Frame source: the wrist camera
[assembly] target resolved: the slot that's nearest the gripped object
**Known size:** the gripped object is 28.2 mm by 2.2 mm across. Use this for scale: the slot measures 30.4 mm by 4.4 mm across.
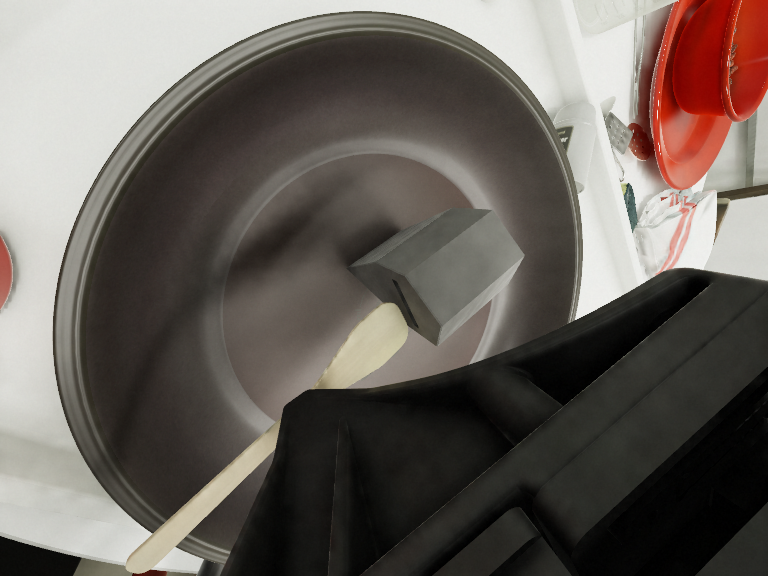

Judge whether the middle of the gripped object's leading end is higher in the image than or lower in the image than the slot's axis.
lower
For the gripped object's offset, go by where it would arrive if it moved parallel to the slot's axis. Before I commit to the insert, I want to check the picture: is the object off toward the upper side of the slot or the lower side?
It's off toward the lower side in the picture.
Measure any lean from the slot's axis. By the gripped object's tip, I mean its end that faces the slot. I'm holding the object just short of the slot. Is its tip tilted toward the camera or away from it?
Away from the camera.
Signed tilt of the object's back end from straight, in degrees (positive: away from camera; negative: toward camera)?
-6°
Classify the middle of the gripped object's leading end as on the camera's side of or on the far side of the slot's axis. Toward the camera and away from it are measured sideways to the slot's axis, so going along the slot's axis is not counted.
far side
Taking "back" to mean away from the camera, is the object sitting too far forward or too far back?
too far back
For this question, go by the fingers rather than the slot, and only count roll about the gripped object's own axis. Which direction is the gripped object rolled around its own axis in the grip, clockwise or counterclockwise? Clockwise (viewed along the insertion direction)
clockwise
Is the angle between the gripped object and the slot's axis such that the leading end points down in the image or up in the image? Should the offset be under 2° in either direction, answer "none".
up
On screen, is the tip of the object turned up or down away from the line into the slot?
up
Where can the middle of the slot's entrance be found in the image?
[406, 305]
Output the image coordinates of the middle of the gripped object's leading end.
[402, 315]
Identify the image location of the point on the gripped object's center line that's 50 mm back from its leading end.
[323, 389]
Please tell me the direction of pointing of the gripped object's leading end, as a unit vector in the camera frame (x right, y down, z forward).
[0.71, -0.60, 0.37]
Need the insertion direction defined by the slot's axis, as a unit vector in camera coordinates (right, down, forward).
[0.77, -0.58, 0.26]
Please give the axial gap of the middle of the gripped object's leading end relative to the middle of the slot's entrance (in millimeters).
2.2 mm
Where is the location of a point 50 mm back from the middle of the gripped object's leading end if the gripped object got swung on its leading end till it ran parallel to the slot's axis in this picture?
[319, 382]
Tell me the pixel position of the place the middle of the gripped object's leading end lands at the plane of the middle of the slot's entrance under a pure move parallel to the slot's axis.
[405, 313]
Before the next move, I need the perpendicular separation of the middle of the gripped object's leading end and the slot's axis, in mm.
10.2 mm
